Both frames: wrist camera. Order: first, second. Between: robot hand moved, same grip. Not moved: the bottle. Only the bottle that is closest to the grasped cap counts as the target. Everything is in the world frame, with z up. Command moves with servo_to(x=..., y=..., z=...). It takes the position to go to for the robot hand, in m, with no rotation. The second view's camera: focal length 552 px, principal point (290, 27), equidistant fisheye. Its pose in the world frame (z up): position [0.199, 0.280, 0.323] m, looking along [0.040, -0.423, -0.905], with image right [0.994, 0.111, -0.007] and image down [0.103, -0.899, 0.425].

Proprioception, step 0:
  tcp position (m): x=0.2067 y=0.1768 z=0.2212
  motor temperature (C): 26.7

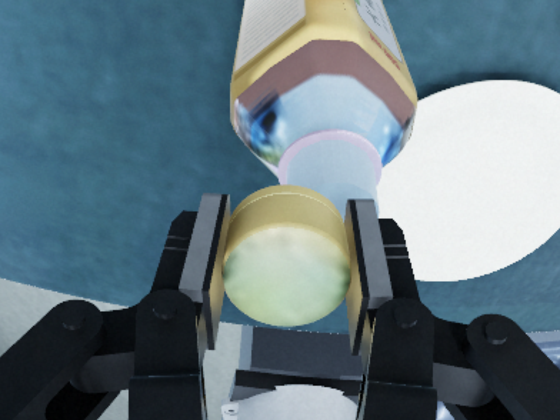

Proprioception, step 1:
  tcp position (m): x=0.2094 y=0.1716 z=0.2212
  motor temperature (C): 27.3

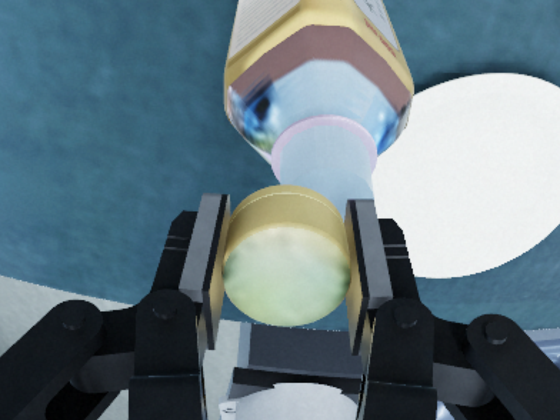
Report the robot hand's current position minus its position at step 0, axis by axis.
x=0.0027 y=-0.0052 z=0.0000

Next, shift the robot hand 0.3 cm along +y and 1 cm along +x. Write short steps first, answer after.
Now at x=0.2094 y=0.1716 z=0.2212
Move by x=0.0100 y=0.0030 z=0.0000
x: 0.2094 + 0.0100 = 0.2194
y: 0.1716 + 0.0030 = 0.1746
z: 0.2212 + 0.0000 = 0.2212
Answer: servo_to(x=0.2194, y=0.1746, z=0.2212)

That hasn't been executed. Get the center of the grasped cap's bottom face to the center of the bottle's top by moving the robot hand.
servo_to(x=0.2212, y=0.1730, z=0.2080)
